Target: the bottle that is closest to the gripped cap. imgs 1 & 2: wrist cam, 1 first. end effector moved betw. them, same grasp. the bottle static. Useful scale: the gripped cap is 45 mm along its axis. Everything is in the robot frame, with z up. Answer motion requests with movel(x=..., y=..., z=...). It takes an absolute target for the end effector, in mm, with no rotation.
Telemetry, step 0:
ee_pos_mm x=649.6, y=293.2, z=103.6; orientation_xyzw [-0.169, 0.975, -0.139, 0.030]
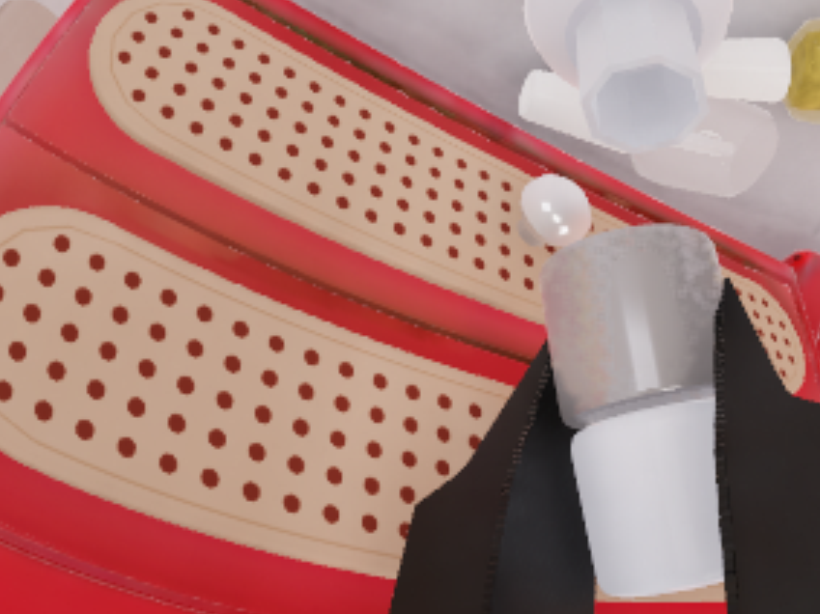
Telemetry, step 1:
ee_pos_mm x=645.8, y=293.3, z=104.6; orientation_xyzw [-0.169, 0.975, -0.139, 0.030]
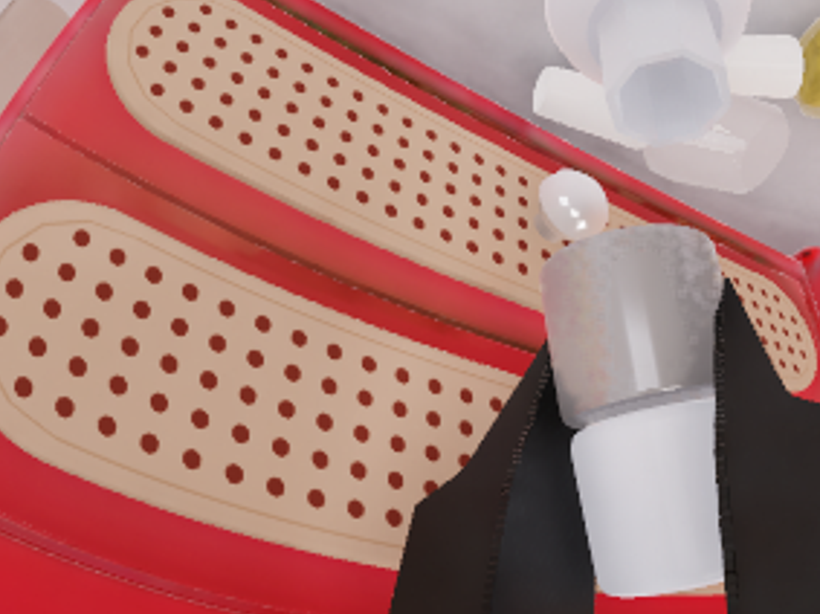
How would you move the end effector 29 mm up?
movel(x=645.8, y=293.3, z=133.6)
